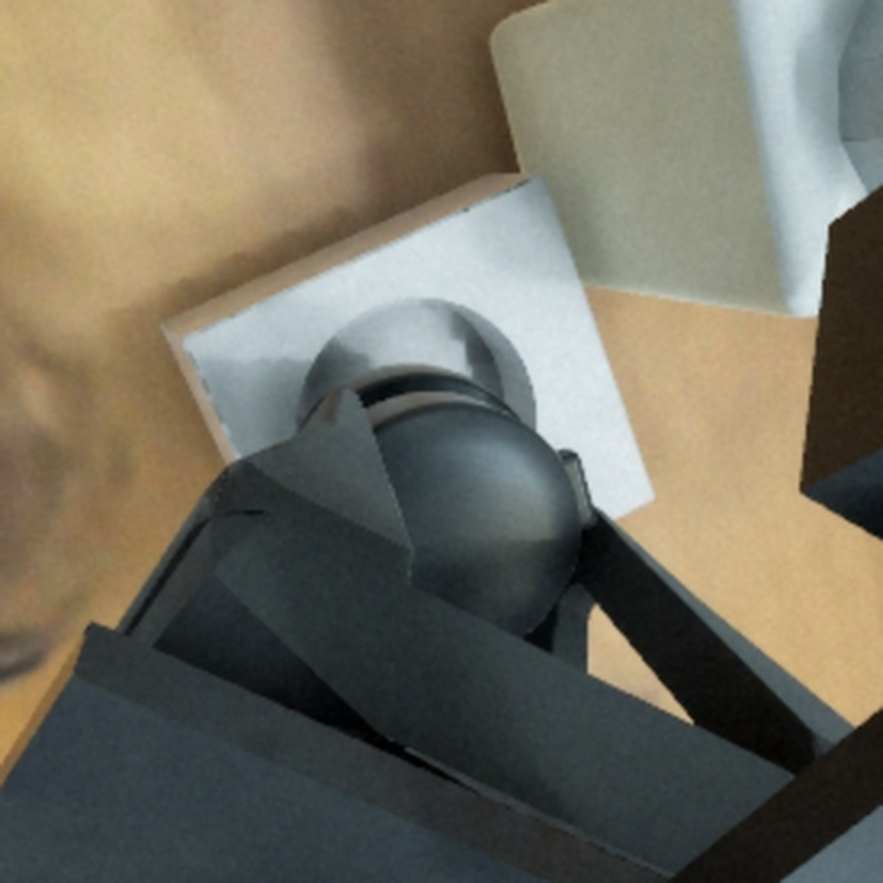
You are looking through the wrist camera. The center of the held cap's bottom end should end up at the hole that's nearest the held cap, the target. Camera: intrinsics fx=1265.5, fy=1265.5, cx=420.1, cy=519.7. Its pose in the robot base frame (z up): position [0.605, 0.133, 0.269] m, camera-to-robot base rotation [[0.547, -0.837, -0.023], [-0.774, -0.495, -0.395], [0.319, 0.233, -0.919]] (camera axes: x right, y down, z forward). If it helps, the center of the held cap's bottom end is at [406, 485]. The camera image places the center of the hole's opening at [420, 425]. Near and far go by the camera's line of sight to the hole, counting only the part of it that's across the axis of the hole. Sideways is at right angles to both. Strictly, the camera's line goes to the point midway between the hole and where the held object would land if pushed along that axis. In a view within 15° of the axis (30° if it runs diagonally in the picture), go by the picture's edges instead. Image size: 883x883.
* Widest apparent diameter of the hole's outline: 250 px
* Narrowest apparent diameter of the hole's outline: 237 px
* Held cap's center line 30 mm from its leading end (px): [448, 539]
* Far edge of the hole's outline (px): [519, 484]
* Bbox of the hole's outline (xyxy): [296, 297, 536, 546]
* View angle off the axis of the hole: 21.0°
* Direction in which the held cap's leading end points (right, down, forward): [-0.22, -0.30, 0.93]
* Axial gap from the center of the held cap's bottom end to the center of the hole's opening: 0.78 cm
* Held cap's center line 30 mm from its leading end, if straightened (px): [467, 526]
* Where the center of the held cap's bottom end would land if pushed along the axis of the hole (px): [393, 476]

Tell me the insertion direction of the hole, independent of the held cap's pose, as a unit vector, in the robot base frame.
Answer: [0.00, 0.00, -1.00]

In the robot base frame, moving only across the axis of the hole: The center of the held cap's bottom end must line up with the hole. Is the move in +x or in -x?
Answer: +x

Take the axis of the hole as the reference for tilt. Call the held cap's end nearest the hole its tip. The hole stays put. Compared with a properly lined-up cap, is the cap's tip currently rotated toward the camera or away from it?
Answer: The tip is rotated 2.9° away from the camera.

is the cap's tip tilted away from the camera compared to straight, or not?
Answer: yes

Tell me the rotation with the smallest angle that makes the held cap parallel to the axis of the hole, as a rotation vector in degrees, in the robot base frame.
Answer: [3, 6, 0]

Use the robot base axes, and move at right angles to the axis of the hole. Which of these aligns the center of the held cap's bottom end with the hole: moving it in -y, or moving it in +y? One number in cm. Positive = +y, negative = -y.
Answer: 0.10
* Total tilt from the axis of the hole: 6.7°
